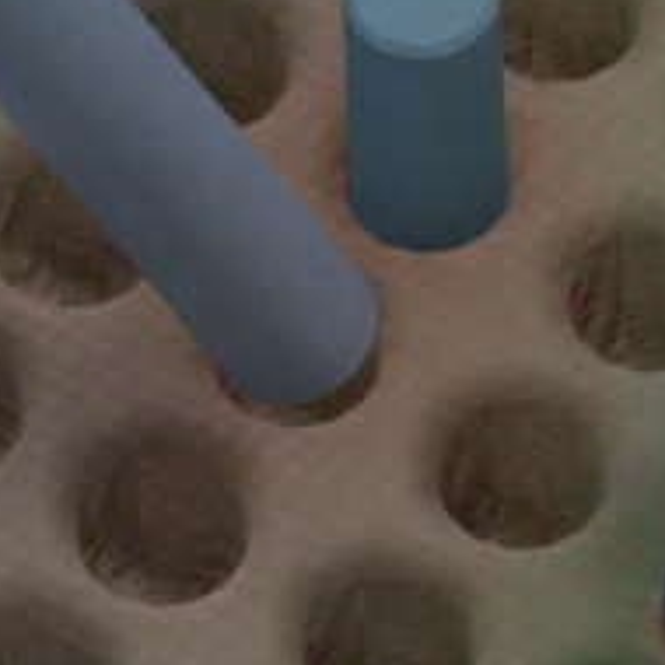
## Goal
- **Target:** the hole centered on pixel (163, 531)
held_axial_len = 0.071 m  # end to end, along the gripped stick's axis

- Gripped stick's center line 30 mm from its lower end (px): (85, 78)
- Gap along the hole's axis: 3 mm

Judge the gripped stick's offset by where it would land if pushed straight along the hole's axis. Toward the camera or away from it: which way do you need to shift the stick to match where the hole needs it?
Toward

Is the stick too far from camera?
Yes

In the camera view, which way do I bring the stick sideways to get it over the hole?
To the left
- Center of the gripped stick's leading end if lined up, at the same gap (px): (161, 505)

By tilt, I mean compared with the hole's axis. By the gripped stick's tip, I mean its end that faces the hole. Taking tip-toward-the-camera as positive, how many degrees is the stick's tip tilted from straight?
-5 degrees

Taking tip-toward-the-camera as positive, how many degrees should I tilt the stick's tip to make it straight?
5 degrees
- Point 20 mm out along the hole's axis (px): (148, 322)
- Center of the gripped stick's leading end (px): (298, 328)

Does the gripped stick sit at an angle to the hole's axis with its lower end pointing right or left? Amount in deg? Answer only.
Right, 19°

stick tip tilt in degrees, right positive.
19
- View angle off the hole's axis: 31°
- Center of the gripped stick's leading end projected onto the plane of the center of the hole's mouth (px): (300, 355)
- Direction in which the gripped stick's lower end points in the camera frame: [0.36, 0.40, 0.84]
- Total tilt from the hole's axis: 20°
